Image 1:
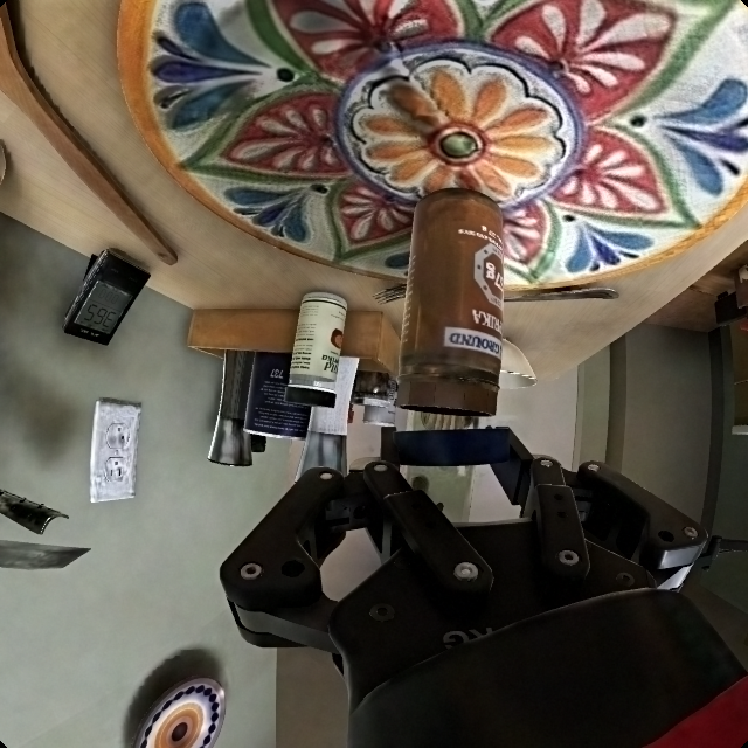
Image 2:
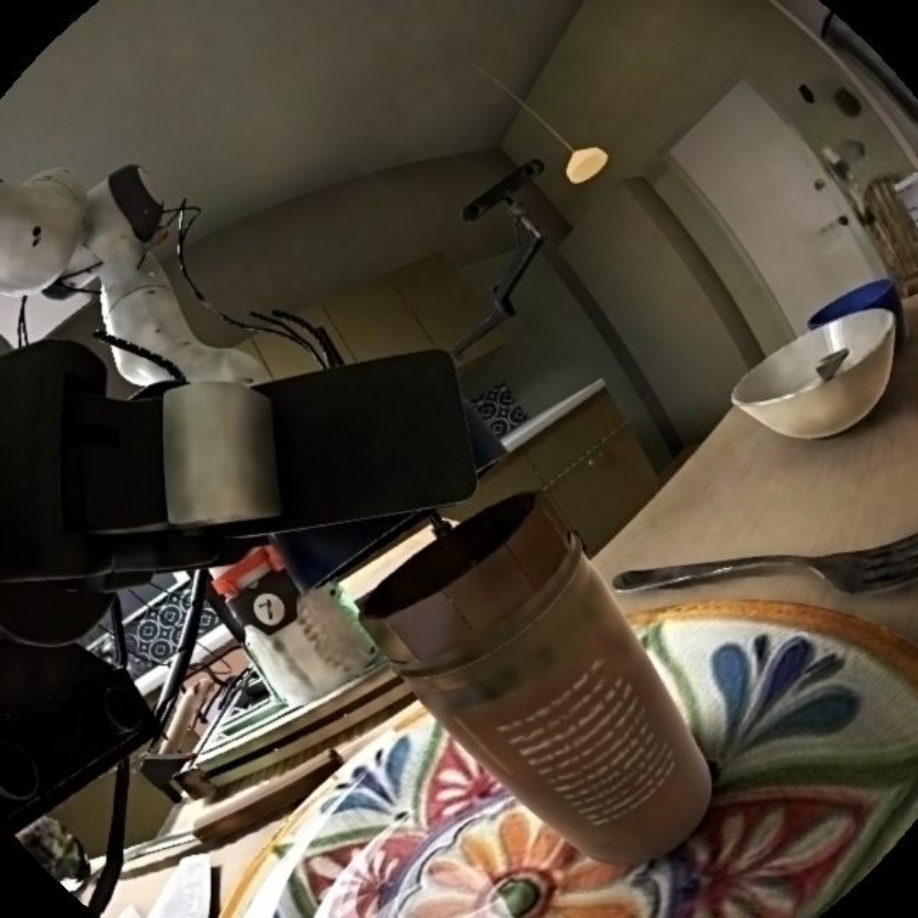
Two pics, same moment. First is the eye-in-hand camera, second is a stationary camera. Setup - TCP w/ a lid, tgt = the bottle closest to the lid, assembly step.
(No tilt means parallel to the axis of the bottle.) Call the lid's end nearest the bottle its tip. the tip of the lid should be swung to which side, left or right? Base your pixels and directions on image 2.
left
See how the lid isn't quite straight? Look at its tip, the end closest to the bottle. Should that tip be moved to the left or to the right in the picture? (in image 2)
Left
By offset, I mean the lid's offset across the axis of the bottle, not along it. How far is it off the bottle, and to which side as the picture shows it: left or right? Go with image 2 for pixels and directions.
4 mm to the left
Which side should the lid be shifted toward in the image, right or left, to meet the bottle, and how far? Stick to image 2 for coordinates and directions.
Right, 4 mm
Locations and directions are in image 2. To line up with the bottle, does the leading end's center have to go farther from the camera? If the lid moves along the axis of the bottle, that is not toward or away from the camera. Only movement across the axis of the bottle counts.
No
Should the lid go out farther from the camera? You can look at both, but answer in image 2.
No
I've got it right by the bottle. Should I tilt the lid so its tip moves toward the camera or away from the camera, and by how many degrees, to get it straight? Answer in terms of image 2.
Tip away from the camera, 7°
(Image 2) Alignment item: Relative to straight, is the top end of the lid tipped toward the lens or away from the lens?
The top end is tipped 7° away from the lens.
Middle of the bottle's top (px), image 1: (445, 412)
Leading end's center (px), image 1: (451, 430)
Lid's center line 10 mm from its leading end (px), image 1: (451, 454)
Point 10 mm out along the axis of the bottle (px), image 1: (442, 434)
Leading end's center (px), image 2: (407, 526)
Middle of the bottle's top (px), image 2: (447, 550)
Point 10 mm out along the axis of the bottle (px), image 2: (419, 508)
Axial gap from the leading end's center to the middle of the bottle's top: 8 mm
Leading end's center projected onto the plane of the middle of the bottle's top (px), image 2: (429, 558)
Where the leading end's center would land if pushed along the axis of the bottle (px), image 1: (453, 412)
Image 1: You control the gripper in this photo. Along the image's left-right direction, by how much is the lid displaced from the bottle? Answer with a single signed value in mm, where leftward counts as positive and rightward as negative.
-3 mm
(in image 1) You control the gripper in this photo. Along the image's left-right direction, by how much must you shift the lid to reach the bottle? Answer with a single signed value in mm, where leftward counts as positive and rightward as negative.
+3 mm
